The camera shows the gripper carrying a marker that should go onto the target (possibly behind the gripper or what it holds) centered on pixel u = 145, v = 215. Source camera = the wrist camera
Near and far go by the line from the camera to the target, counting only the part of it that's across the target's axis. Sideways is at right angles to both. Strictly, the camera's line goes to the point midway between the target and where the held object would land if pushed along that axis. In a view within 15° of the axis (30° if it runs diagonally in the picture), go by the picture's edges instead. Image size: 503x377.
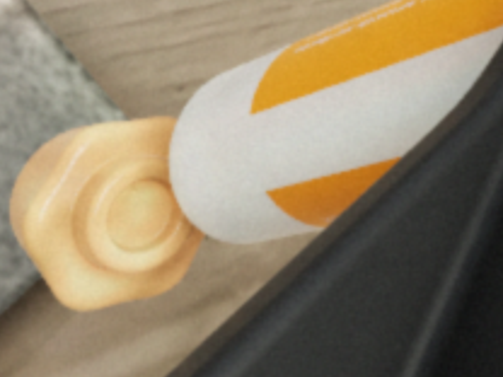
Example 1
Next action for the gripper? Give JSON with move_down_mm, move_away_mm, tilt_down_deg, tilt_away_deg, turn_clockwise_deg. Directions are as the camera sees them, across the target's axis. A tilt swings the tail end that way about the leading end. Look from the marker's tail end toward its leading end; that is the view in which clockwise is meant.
{"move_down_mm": 7.8, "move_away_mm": -7.0, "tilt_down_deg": 12, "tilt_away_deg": -5, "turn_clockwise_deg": 0}
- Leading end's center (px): x=249, y=152
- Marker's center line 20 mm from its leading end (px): x=355, y=119
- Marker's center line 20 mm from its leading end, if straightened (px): x=326, y=162
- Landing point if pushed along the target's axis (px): x=238, y=150
